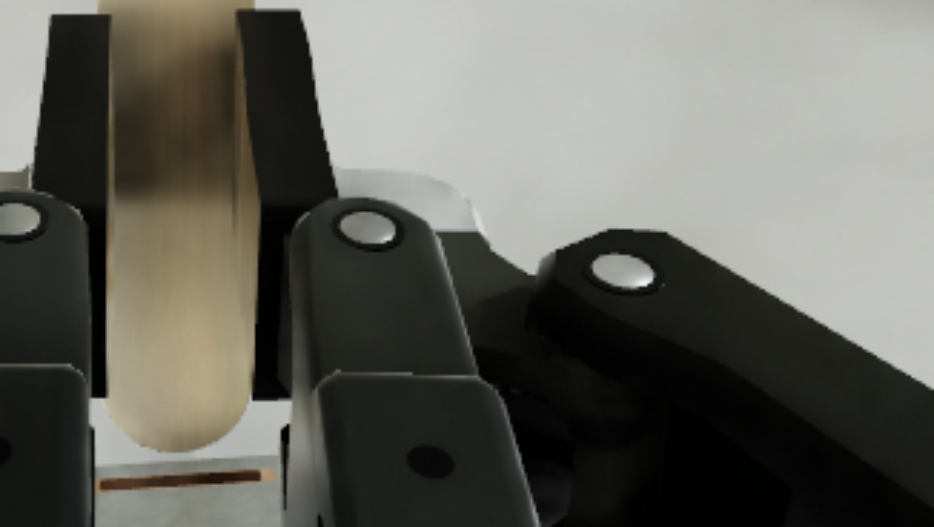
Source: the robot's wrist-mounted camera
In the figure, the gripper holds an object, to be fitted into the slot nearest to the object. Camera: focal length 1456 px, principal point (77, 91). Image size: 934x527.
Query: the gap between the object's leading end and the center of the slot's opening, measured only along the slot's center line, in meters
0.0011 m
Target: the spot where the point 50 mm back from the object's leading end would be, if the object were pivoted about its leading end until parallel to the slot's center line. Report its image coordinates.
(143, 33)
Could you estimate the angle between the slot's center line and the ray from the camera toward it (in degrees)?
61°
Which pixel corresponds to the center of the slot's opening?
(179, 480)
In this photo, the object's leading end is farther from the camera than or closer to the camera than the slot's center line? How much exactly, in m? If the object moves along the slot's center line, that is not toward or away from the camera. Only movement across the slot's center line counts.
farther, 0.0052 m
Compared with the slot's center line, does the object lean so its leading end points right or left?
left
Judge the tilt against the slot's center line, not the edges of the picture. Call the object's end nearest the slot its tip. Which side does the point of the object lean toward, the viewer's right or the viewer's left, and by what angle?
The viewer's left, 4°
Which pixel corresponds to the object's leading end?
(175, 450)
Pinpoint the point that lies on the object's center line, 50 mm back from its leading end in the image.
(176, 34)
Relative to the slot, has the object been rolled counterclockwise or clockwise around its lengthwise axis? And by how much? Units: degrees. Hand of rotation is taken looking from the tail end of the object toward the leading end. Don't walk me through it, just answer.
counterclockwise, 1°
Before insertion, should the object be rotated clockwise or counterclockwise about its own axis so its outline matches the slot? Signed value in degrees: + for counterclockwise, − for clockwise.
-1
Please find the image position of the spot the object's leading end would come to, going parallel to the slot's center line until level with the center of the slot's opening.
(175, 458)
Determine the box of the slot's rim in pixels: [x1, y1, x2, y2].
[98, 469, 262, 491]
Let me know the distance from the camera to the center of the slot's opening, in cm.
17.2 cm
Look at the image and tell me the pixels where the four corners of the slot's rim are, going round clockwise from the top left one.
(99, 479), (259, 469), (262, 481), (98, 491)
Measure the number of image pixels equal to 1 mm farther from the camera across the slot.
4.4
